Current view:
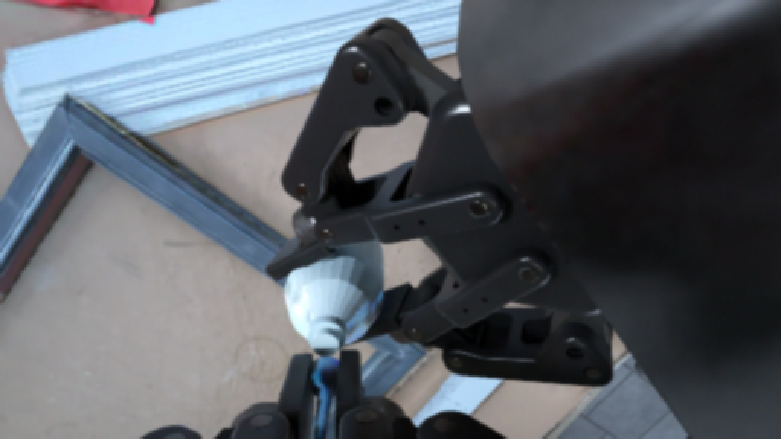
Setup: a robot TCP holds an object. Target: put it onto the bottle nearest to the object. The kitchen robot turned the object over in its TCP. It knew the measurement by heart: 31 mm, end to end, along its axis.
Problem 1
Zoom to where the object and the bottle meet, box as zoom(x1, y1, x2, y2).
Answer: zoom(260, 279, 420, 439)
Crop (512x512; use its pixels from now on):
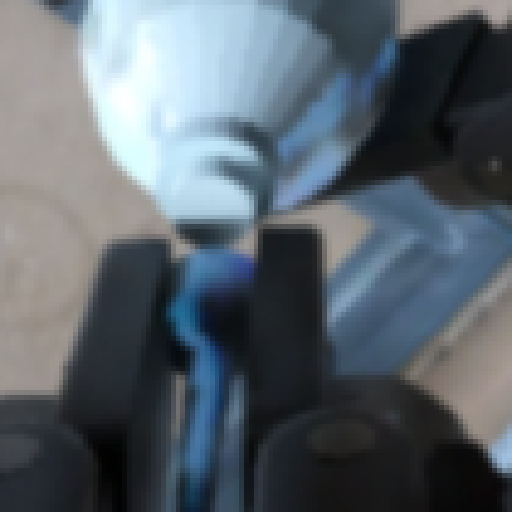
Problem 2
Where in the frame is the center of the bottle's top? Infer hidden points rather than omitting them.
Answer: (211, 212)
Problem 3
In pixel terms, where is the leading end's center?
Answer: (215, 302)
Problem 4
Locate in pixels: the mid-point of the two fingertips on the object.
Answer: (216, 325)
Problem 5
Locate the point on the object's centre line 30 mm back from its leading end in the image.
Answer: (188, 505)
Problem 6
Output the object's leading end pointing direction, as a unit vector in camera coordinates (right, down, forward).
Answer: [-0.05, -0.27, 0.96]
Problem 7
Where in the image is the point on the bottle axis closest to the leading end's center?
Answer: (209, 229)
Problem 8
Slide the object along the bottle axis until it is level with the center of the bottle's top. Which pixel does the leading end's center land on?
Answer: (217, 286)
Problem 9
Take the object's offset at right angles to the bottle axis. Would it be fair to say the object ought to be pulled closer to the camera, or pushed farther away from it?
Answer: pulled
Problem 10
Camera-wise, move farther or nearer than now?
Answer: Nearer
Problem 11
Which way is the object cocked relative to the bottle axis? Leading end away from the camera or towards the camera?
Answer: away
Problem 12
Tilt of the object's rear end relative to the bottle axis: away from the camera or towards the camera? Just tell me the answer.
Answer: towards
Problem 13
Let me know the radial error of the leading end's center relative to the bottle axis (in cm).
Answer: 0.9 cm
